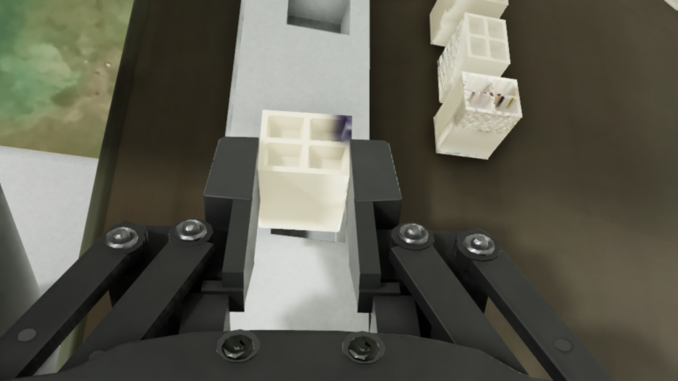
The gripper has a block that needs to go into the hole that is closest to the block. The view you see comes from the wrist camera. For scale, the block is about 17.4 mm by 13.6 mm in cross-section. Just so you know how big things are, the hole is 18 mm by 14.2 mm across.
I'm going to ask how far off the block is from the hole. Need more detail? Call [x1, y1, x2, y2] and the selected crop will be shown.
[130, 131, 380, 381]
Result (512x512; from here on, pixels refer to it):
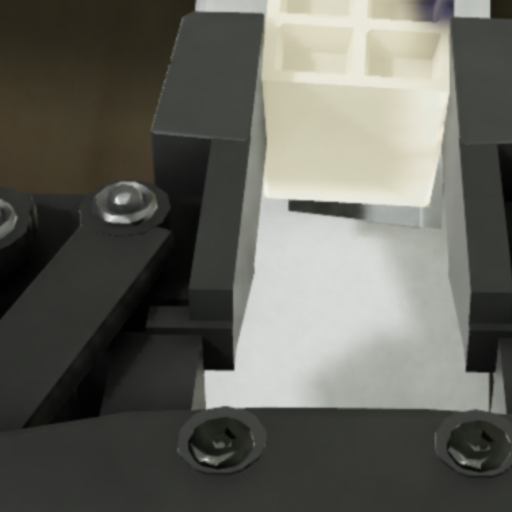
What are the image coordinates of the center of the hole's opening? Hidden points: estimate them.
[368, 165]
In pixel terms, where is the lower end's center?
[349, 145]
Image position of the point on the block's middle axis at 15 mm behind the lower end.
[356, 73]
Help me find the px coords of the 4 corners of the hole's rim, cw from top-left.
[296, 102], [443, 122], [441, 229], [287, 210]
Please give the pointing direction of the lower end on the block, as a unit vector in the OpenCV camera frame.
[-0.09, 0.49, 0.87]
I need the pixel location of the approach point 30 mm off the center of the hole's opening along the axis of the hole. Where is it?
[426, 33]
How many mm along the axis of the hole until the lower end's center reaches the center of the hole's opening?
14 mm
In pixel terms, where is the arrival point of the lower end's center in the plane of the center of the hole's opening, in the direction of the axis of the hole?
[327, 199]
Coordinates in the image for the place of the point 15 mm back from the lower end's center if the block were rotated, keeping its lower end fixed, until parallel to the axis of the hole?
[378, 76]
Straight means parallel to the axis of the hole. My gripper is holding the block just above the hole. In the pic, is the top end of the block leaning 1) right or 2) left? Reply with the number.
2
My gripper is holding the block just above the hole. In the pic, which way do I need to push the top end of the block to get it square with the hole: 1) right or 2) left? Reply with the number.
1
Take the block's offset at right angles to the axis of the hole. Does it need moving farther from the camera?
Yes.
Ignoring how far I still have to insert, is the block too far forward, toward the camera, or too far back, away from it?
It's too far forward.
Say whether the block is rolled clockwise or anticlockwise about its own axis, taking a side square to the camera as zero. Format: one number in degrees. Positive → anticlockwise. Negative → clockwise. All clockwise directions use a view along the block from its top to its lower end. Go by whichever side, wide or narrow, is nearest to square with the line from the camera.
1.8
